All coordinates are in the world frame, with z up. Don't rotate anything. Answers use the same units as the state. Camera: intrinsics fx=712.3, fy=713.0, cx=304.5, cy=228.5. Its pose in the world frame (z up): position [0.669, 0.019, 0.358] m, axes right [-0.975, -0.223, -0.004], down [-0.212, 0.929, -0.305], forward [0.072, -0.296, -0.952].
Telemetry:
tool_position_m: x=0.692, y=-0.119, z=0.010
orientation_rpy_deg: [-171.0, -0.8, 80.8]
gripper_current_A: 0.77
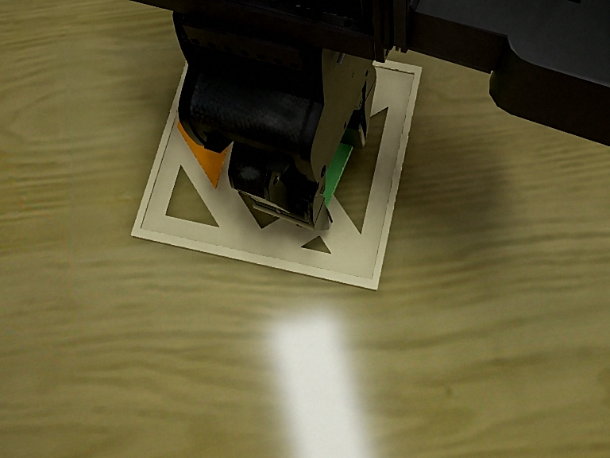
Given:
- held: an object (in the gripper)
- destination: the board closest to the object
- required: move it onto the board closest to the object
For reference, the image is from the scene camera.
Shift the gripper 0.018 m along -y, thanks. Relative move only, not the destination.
x=0.000, y=-0.018, z=0.000
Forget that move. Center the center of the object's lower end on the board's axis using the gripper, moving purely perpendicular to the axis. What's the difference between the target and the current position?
x=0.014, y=-0.013, z=0.000
